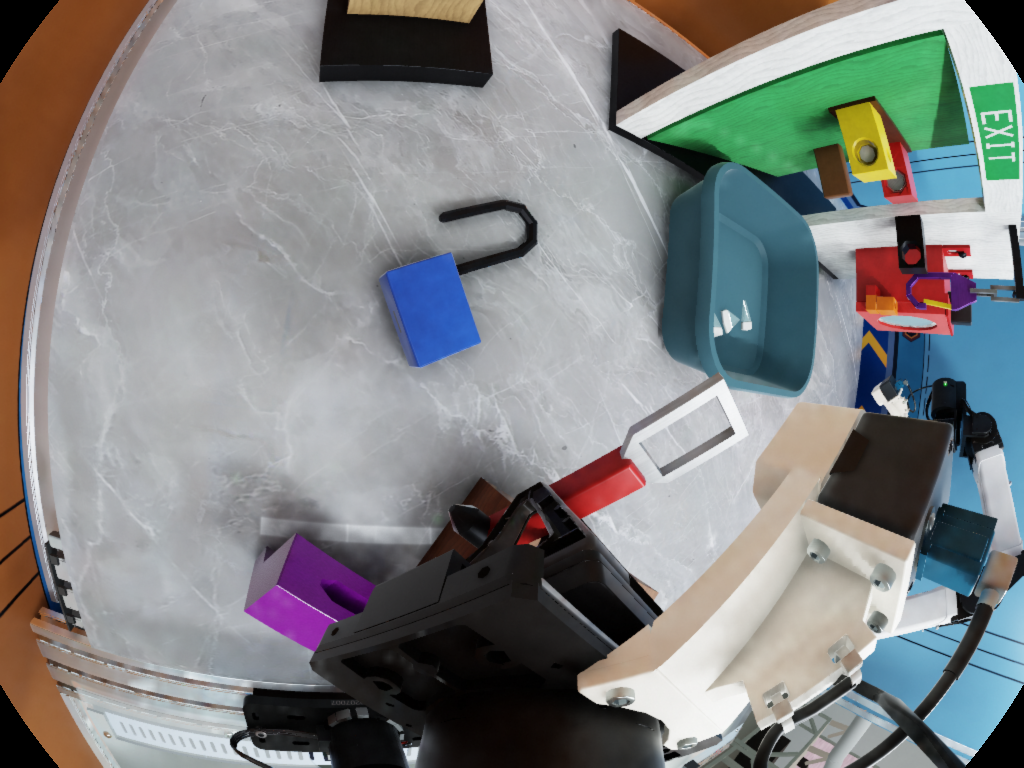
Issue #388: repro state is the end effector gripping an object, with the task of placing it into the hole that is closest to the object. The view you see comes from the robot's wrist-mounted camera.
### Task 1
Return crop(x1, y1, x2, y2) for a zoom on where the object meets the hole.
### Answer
crop(250, 168, 850, 768)
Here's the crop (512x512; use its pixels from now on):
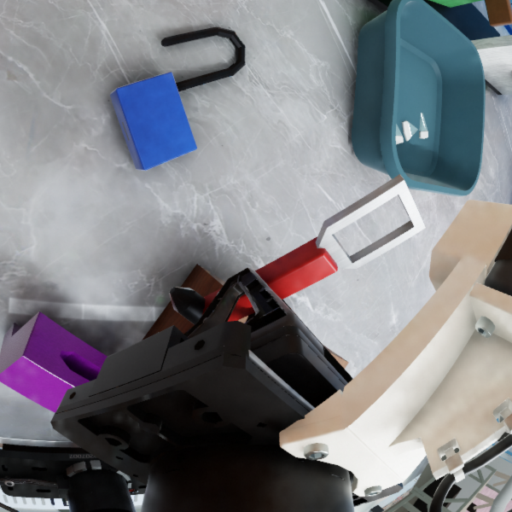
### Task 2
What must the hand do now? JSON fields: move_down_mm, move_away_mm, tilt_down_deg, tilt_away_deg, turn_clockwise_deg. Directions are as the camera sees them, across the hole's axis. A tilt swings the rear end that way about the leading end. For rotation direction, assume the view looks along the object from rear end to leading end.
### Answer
{"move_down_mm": -6.6, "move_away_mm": 0.4, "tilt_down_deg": -8, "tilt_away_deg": 7, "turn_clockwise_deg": 0}
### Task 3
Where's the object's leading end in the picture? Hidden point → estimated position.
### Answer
(194, 320)
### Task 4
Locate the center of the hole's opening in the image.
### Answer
(92, 372)
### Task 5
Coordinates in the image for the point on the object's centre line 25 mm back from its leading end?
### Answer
(231, 303)
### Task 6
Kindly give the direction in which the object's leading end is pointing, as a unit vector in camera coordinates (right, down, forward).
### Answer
[-0.79, 0.52, 0.33]
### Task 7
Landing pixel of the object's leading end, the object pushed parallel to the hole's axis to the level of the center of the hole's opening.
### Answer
(97, 380)
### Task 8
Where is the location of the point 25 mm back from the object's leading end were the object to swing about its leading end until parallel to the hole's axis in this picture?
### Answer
(230, 296)
